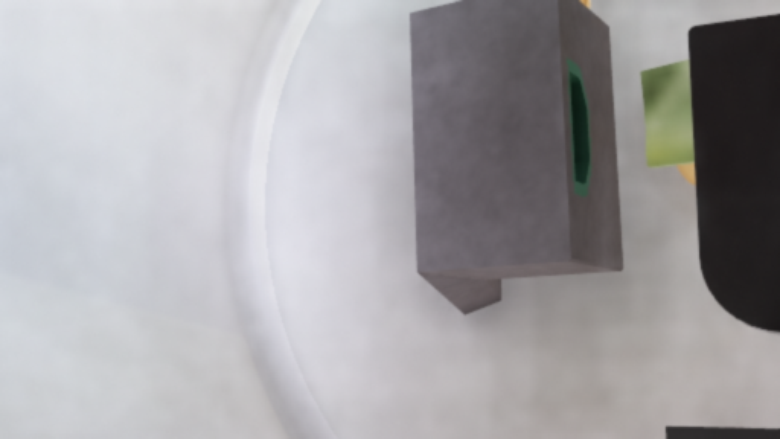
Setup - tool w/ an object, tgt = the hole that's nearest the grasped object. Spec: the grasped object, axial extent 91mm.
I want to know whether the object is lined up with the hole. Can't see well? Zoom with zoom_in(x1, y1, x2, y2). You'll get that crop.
zoom_in(530, 10, 730, 210)
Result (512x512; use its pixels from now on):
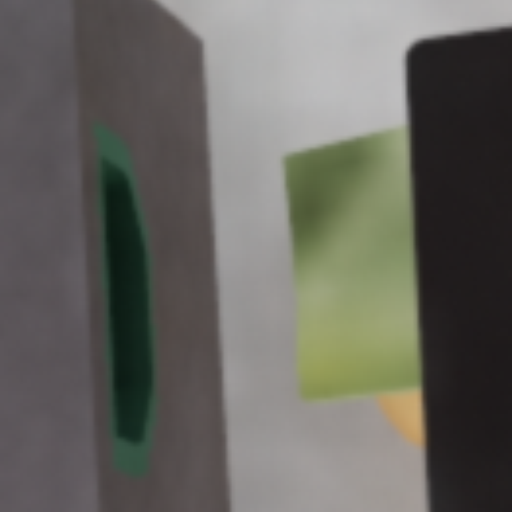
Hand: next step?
It's lined up and straight, so slide it straight in.
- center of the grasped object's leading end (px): (294, 283)
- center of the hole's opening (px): (129, 306)
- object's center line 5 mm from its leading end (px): (365, 272)
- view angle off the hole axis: 71.2 degrees
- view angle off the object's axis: 73.1 degrees
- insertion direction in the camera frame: [-0.85, 0.09, 0.52]
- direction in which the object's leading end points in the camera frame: [-0.83, 0.10, 0.55]
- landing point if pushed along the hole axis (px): (129, 308)
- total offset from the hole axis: 0.1 mm
